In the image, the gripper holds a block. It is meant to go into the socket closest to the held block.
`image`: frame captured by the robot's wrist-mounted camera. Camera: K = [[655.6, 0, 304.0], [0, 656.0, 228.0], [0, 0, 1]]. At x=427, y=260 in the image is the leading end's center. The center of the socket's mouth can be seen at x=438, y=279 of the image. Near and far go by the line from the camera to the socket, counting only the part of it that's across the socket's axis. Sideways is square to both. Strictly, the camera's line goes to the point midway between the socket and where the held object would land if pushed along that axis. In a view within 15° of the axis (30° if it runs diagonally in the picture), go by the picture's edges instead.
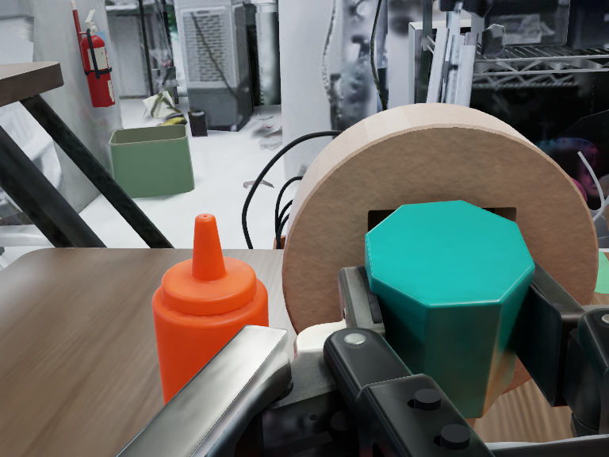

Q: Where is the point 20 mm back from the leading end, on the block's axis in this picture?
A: x=443, y=312
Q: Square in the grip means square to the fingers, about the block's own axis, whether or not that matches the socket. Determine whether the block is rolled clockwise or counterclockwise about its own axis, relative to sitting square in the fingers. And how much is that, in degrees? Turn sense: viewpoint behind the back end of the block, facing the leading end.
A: 0.2° counterclockwise
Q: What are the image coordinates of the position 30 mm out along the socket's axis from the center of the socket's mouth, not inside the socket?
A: x=458, y=331
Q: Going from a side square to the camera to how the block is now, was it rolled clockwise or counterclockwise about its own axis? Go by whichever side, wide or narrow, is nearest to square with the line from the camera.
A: clockwise
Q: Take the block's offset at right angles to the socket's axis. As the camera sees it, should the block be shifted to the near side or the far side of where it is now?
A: the far side
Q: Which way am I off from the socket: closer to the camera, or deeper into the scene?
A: Closer to the camera.
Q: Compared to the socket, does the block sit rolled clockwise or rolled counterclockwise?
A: counterclockwise
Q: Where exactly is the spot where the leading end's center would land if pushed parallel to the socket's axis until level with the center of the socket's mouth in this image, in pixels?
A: x=422, y=245
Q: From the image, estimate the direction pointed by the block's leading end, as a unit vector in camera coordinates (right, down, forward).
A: [-0.05, -0.60, 0.80]
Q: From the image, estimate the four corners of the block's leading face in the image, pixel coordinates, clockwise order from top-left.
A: x=396, y=204, x=467, y=198, x=455, y=310, x=392, y=315
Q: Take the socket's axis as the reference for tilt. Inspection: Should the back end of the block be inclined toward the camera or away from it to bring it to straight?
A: The back end should be inclined 16.6° toward the camera.
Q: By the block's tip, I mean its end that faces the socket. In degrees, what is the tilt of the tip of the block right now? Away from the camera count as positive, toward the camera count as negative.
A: -16.6°
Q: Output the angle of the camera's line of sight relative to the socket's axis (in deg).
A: 27.2
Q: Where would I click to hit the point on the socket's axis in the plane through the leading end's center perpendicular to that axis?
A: x=445, y=296
